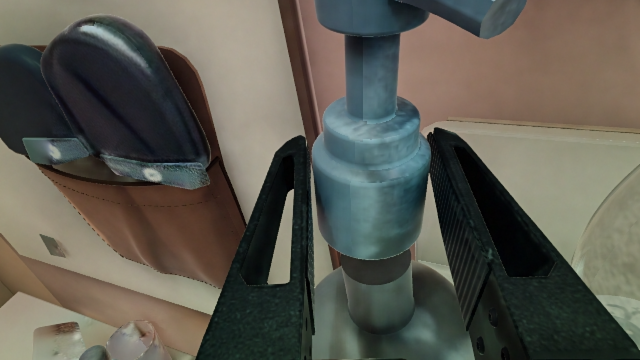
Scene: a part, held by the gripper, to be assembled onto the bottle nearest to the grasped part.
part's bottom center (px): x=369, y=221
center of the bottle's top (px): x=375, y=256
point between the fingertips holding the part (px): x=370, y=150
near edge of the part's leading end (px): x=373, y=261
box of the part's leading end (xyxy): [318, 188, 421, 261]
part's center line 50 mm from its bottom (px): x=371, y=53
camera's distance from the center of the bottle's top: 14.4 cm
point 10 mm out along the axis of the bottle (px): x=372, y=235
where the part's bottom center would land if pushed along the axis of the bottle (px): x=375, y=273
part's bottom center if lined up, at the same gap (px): x=369, y=204
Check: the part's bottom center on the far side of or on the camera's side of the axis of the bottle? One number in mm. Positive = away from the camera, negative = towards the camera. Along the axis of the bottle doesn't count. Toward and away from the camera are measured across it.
-7
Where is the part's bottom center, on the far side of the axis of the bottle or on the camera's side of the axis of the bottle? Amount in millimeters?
camera's side, 7 mm
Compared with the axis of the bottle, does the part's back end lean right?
yes
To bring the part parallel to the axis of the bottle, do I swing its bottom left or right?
right
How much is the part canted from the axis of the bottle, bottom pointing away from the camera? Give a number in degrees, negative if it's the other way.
0.7
